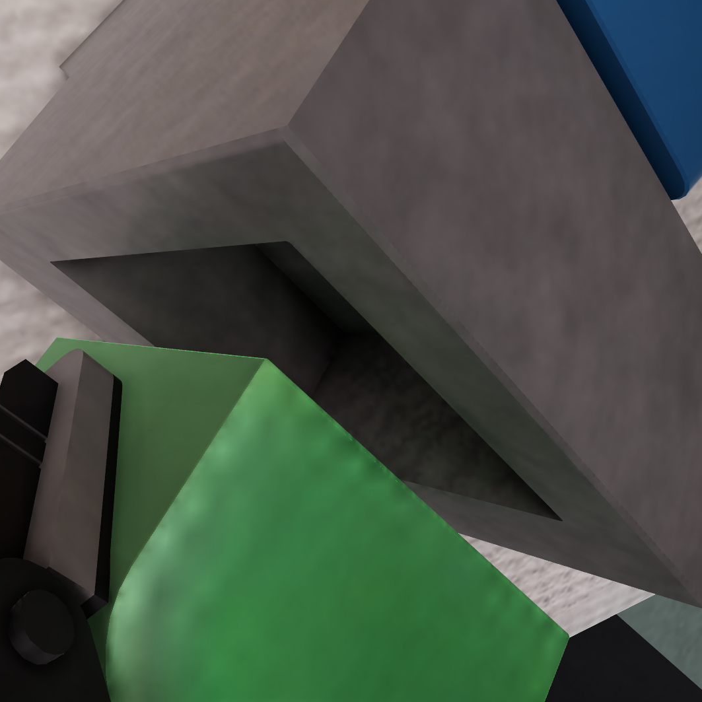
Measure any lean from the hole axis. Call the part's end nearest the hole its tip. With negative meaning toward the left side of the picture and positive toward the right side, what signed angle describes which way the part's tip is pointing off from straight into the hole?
+3°
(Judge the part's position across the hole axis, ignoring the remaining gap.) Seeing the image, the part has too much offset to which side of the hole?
The right
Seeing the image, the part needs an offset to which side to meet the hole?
The left
